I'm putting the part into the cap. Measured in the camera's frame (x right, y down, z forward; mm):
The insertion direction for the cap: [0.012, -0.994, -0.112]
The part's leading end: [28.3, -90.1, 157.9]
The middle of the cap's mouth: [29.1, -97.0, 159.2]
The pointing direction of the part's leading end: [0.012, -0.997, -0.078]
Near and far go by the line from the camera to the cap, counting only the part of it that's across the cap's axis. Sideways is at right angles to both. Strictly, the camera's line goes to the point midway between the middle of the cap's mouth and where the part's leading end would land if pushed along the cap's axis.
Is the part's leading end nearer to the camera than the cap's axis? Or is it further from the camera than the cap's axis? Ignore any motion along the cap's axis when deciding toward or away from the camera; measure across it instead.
Nearer
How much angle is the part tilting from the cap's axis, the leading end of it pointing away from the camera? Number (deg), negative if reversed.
2
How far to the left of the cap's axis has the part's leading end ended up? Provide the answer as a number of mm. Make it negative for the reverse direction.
0.3
